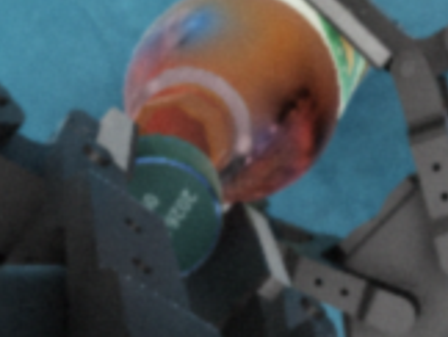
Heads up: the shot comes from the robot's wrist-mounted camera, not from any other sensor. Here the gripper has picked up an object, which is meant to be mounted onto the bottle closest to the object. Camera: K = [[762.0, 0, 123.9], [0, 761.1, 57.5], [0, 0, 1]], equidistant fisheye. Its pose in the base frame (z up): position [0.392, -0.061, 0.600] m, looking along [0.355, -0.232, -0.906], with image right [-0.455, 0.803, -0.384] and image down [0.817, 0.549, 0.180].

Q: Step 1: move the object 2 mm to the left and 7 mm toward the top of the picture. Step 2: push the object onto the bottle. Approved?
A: Not yet. Swing the object's back end 18 degrees to the left, pivoting on its leading end. Then make that move, and push it straight on.
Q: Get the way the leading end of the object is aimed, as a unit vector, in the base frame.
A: [0.17, -0.26, -0.95]
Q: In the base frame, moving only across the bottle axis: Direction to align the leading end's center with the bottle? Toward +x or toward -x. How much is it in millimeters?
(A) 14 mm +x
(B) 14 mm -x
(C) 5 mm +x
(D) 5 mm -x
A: D
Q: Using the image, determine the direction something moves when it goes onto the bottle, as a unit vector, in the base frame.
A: [0.00, 0.00, -1.00]
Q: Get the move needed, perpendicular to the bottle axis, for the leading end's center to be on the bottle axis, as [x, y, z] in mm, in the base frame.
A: [-4.9, -5.1, 0.0]
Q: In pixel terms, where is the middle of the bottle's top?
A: (170, 146)
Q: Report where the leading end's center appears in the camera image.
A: (156, 195)
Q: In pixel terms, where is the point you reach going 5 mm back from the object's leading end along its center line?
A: (155, 203)
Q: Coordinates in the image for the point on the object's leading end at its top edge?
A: (157, 133)
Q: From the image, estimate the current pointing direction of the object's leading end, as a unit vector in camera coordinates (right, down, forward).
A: [0.08, -0.18, 0.98]
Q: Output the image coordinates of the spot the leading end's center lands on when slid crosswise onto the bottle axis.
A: (148, 165)
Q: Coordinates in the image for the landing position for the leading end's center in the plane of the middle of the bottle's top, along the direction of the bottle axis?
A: (178, 174)
